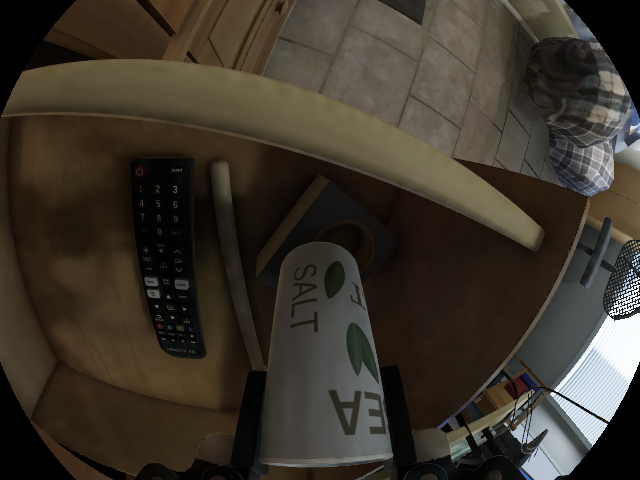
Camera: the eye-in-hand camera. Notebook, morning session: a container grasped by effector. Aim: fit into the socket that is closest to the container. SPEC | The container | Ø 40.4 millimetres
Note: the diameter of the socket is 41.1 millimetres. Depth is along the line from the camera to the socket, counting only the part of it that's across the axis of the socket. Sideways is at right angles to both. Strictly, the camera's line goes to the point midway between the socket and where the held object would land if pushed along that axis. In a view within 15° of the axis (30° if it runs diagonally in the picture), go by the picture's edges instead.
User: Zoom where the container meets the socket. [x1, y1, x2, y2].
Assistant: [160, 110, 530, 480]
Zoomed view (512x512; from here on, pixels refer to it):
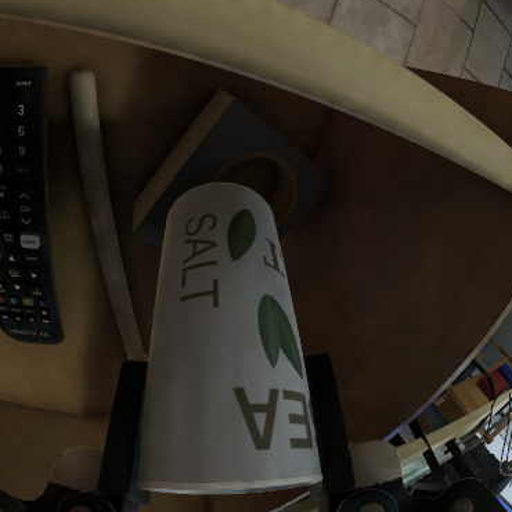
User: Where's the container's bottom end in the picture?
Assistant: (220, 223)
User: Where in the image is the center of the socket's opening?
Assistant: (253, 198)
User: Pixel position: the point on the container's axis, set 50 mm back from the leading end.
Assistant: (224, 342)
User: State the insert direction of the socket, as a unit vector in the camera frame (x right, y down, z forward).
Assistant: [-0.22, -0.39, 0.89]
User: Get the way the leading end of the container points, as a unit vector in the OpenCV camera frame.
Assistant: [-0.03, -0.55, 0.83]
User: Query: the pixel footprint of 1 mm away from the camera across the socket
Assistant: 1.8
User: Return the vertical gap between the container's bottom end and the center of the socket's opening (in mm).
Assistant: 23.8 mm
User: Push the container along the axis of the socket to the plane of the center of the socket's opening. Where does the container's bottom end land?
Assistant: (208, 196)
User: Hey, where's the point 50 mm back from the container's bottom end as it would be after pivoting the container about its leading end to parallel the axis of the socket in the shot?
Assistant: (262, 320)
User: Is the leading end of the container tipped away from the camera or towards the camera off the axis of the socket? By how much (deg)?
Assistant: towards, 4 degrees
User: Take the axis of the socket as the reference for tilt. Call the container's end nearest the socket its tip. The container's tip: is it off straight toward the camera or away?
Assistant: Toward, by 4°.
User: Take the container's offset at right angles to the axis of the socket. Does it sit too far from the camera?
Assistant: No.
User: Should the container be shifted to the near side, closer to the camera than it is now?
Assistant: No
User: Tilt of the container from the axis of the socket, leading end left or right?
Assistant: right
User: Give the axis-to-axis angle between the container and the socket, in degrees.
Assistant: 15 degrees
